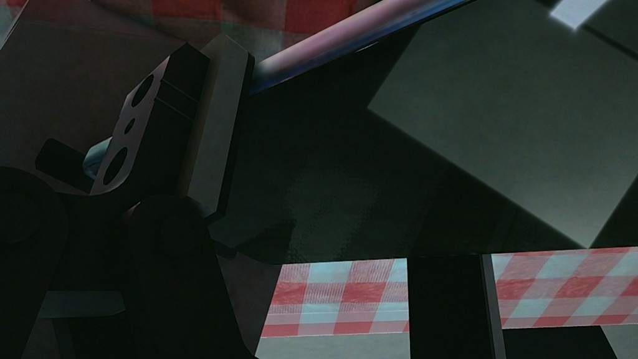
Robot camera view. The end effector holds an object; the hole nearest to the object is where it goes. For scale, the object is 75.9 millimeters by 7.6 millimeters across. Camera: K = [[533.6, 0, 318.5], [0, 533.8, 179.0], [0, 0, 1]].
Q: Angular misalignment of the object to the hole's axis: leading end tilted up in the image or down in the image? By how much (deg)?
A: 1° down

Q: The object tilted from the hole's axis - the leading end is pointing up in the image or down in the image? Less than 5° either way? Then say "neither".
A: neither

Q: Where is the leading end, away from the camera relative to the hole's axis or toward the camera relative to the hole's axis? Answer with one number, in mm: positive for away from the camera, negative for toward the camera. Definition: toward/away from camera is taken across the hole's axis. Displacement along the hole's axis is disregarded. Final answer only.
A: 3.7

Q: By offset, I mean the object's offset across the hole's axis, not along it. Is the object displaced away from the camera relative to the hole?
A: Yes

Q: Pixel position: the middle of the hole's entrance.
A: (150,205)

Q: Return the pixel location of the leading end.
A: (185,214)

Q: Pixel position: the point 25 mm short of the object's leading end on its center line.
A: (224,206)

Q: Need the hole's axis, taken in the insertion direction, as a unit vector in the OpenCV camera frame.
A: [-0.66, 0.14, 0.74]

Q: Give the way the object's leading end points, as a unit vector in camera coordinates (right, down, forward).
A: [-0.66, 0.15, 0.73]

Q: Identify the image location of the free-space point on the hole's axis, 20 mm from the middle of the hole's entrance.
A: (176,199)

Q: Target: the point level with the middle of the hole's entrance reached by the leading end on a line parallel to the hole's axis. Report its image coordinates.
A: (163,218)

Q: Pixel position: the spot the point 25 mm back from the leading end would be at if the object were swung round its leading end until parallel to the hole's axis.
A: (224,207)
